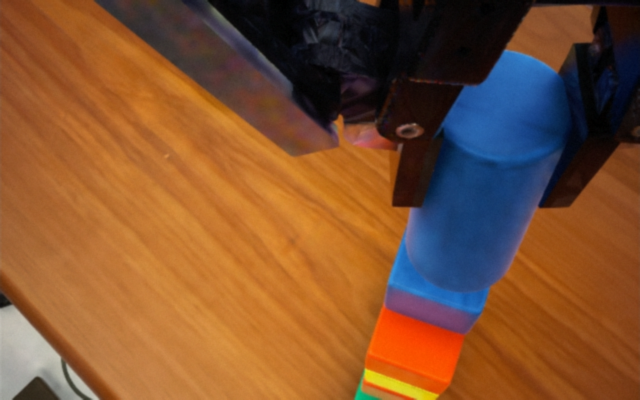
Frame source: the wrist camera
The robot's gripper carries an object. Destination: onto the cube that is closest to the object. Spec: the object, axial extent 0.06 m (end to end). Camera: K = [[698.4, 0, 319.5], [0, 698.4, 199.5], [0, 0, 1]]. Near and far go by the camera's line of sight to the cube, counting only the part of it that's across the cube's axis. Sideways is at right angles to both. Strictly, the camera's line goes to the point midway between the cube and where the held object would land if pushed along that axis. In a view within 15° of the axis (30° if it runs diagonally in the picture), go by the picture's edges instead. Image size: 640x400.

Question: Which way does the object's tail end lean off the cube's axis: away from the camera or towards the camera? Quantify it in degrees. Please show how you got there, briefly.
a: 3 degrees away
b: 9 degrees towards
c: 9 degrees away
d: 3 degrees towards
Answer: Bottom at [459, 243]
50 mm back along its center line: [493, 134]
If it were straight, that would be at [493, 166]
The difference has a component of 31.1 px away from the camera
At about 4.17 px/mm, that's 31.1 / 4.17 = 7.5 mm
Its tail end leans asin(7.5 / 50) = 9° that way, so its bottom points towards the camera
=> c
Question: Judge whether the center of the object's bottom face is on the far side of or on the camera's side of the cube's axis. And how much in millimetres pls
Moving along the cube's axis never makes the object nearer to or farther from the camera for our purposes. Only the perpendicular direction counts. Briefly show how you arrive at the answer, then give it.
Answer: Bottom at [459, 243], cube at [447, 255]
Gap along the axis ≈ 21.8 mm
Pushed straight on, it lands at [449, 267]
Its miss has a component of 10.0 px towards the camera
Scale that way ≈ 3.09 px/mm
Offset = 10.0 / 3.09 = 3.2 mm
=> Camera's side, 3.2 mm
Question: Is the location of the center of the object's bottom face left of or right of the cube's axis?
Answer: Right
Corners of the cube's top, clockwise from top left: [415, 199], [507, 228], [482, 316], [386, 284]
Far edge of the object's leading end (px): [477, 201]
